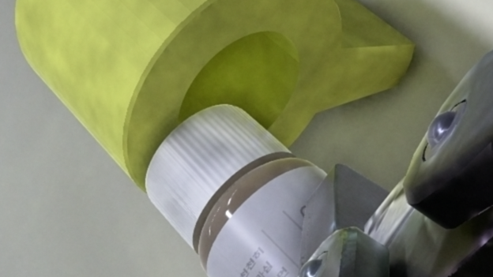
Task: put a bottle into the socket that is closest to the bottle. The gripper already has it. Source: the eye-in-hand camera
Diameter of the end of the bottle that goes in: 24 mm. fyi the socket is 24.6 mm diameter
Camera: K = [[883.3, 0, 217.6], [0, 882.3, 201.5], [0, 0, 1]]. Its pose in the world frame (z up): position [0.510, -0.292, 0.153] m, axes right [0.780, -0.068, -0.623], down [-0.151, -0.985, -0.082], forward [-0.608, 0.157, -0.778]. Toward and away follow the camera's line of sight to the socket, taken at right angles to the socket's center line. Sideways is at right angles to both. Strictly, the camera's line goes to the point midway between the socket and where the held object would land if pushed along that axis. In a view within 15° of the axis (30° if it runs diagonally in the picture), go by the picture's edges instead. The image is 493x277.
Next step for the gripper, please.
Tilt the bottle's back end 4° toward the camera, pivoting on its leading end. Move the bottle 1.16 cm up in the image. Then slide it straight in.
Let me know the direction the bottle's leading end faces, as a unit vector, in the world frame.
[-0.67, 0.74, 0.06]
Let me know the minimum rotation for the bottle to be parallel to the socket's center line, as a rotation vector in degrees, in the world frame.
[-2, -2, 1]
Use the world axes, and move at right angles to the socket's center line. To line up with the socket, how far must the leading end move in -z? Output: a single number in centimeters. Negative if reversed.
0.39
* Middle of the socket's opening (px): (240, 97)
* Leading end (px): (196, 154)
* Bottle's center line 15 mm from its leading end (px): (255, 213)
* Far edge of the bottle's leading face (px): (221, 175)
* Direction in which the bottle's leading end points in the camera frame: [-0.61, -0.63, 0.48]
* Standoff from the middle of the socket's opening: 0.17 cm
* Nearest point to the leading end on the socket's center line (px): (246, 103)
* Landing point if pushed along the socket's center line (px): (190, 148)
